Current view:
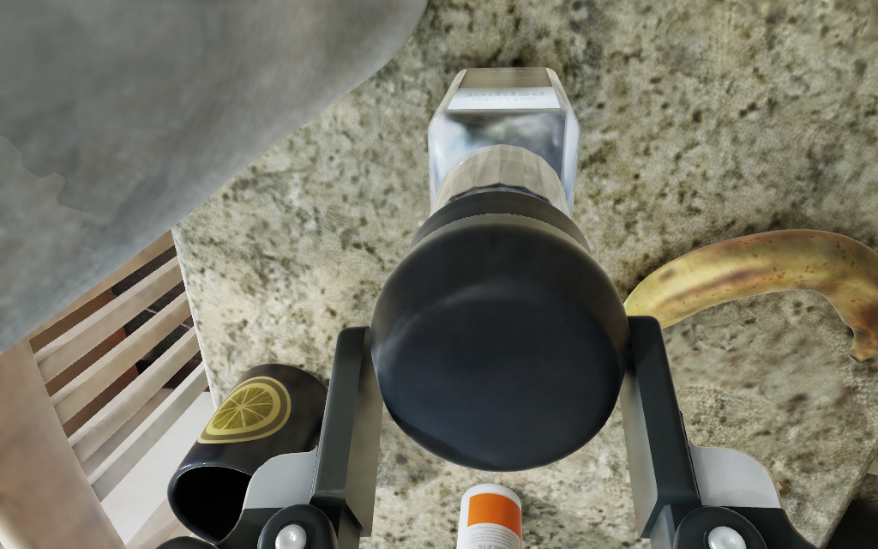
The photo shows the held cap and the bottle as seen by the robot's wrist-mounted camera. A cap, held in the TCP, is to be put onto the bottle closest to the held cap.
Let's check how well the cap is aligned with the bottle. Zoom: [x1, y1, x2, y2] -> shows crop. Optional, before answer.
[320, 100, 660, 440]
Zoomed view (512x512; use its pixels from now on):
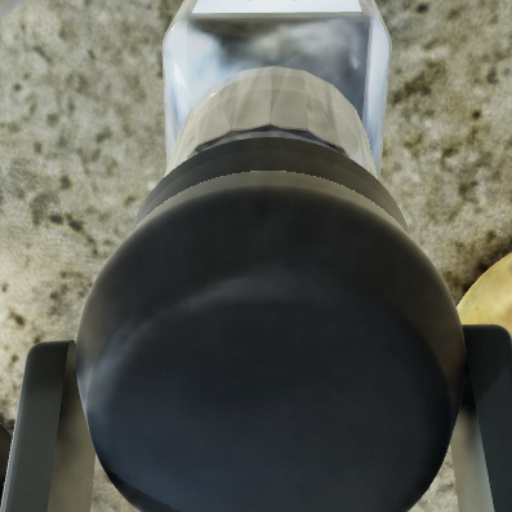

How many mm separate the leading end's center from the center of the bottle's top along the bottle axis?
18.2 mm

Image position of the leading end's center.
[267, 273]

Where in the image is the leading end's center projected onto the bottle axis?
[264, 288]

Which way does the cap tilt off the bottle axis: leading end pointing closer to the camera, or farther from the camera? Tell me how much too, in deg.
1° farther

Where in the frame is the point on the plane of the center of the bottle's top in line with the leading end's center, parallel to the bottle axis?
[269, 225]

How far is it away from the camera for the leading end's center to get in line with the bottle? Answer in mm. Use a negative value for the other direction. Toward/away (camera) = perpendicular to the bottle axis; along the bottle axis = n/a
2.9

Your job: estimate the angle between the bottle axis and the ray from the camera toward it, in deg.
27

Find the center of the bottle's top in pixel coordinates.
[267, 239]
